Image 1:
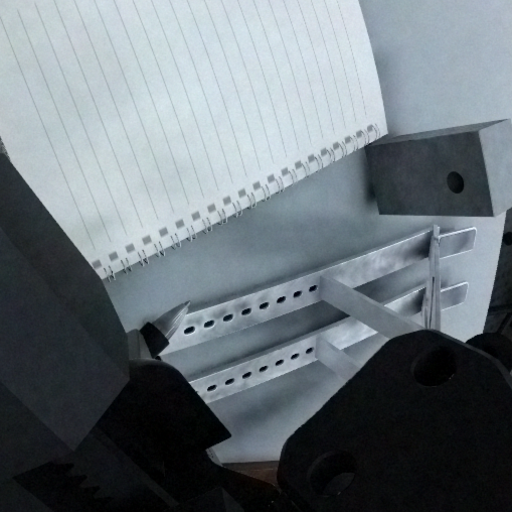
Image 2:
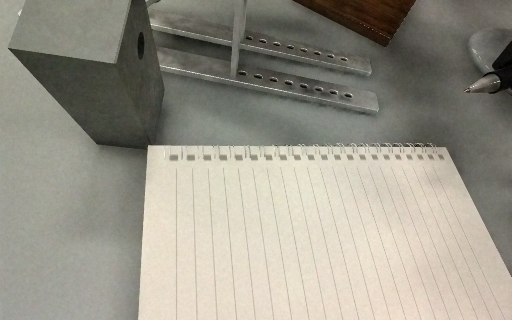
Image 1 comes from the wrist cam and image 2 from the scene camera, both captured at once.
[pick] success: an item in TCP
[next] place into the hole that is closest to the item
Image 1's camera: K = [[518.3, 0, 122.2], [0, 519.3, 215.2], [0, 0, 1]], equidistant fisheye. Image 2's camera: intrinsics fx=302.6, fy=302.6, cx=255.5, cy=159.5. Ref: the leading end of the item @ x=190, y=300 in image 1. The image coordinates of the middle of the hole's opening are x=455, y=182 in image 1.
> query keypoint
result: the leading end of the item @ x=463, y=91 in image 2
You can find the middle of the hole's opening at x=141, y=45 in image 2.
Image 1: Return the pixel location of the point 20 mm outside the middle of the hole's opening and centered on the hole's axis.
x=432, y=193
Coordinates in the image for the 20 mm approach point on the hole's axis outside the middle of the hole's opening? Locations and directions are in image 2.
x=189, y=53
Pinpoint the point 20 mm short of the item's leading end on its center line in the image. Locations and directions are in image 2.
x=496, y=81
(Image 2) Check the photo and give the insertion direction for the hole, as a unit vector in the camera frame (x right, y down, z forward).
[-0.98, -0.11, -0.14]
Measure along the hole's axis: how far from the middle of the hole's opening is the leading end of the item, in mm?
154 mm
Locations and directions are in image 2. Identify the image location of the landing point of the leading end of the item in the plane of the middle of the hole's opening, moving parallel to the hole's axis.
x=141, y=40
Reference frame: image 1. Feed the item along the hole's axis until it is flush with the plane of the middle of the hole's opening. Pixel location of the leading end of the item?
x=457, y=187
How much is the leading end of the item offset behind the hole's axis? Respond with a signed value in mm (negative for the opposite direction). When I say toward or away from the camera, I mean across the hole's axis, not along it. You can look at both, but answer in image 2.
1
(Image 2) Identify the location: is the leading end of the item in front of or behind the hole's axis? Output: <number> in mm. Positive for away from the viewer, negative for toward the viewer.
1
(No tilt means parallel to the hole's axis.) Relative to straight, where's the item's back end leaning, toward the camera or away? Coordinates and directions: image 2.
It's leaning away from the camera.
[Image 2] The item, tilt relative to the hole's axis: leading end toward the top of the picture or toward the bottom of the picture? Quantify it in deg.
Down, 22°
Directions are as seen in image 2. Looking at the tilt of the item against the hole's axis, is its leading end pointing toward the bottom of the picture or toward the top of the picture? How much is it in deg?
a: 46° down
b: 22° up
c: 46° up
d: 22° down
d
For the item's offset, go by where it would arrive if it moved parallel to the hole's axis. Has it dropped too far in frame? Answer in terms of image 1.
Yes
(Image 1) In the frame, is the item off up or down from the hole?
down
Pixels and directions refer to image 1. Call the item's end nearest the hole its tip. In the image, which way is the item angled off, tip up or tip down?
Tip up
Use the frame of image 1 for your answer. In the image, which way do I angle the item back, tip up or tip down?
Tip down
